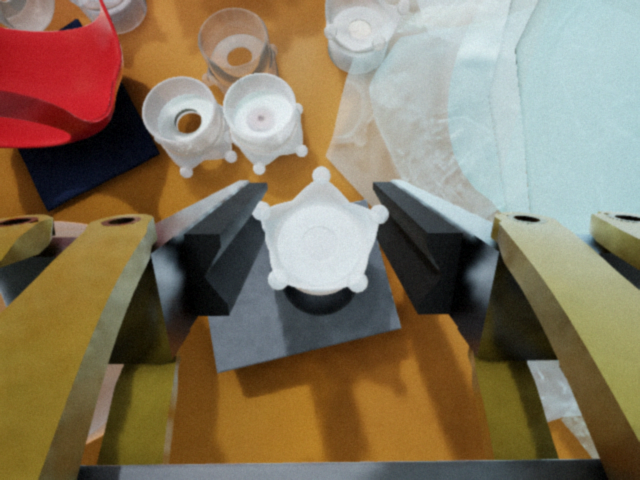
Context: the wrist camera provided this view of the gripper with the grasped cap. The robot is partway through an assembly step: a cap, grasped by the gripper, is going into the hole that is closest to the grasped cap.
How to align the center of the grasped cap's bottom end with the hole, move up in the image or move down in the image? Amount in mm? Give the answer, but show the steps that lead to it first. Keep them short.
Bottom at [319, 253], hole at [319, 275]
Gap along the axis ≈ 13.3 mm
Pushed straight in, it lands at [319, 257]
Its miss has a component of 18.2 px up in the image
Scale that way ≈ 1.99 px/mm
Offset = 18.2 / 1.99 = 9.1 mm
Answer: 9.1 mm down

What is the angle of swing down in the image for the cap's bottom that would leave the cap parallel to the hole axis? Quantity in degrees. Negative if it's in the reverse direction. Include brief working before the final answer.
Bottom at [319, 253]
30 mm back along its center line: [319, 228]
If it were straight, that would be at [319, 243]
The difference has a component of 14.5 px up in the image
At about 2.66 px/mm, that's 14.5 / 2.66 = 5.5 mm
Its upper end leans asin(5.5 / 30) = 11° that way, so its bottom points down in the image
Answer: -11

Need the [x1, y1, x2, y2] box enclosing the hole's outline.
[280, 236, 359, 315]

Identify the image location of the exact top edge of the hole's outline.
[319, 236]

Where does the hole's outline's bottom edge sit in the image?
[319, 315]

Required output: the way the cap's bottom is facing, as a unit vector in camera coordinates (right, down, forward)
[0.00, 0.35, 0.94]

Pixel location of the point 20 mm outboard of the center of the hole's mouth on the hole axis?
[319, 272]
